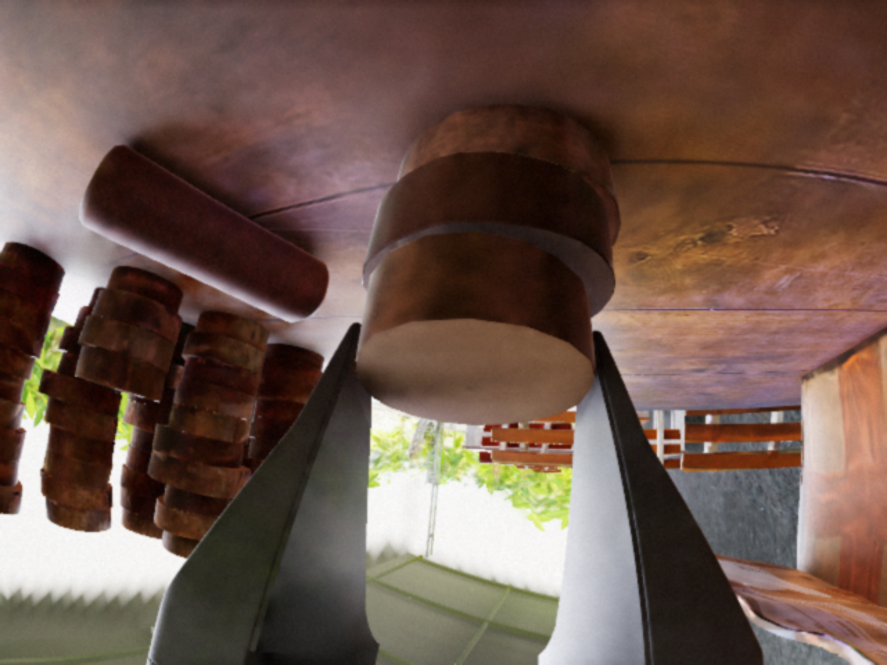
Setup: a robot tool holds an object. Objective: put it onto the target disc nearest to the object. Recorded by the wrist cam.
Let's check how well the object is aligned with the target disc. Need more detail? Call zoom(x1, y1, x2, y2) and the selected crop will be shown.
zoom(240, 70, 690, 520)
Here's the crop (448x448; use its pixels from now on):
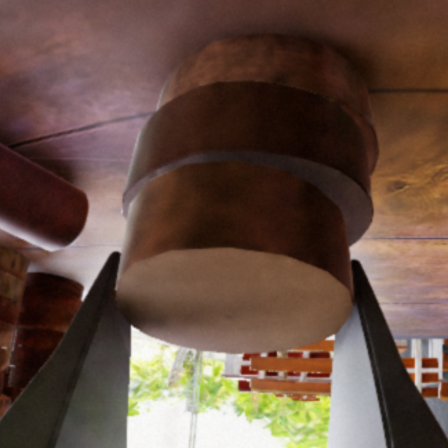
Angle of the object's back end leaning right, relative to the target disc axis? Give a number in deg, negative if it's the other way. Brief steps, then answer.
Leading end at (235, 242)
10 mm back along its center line: (233, 281)
If it were straight, that would be at (231, 283)
The difference has a component of 1.4 px right
At about 4.44 px/mm, that's 1.4 / 4.44 = 0.3 mm
Its back end leans asin(0.3 / 10) = 2° that way, so its leading end points left
Final answer: 2
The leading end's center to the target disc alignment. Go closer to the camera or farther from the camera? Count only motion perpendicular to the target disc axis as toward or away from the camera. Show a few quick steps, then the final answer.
Leading end at (235, 242), target disc at (250, 226)
Gap along the axis ≈ 7.1 mm
Pushed straight on, it lands at (237, 215)
Its miss has a component of 10.1 px closer to the camera
Scale that way ≈ 1.69 px/mm
Offset = 10.1 / 1.69 = 6.0 mm
Final answer: farther
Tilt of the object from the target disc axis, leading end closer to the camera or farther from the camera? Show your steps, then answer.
If it were straight, the object would be seen about 68° from end-on
It's seen about 58° from end-on
Its back end leans 68 - 58 = 10° closer to the camera, so its leading end points farther from the camera
Final answer: farther
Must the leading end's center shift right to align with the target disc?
yes
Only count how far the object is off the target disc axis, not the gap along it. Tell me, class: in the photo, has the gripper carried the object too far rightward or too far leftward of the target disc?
It has carried it too far leftward.
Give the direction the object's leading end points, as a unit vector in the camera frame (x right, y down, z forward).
[0.08, -0.87, 0.48]
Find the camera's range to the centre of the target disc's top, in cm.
10.1 cm
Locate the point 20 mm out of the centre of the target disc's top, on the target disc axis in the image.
(245, 303)
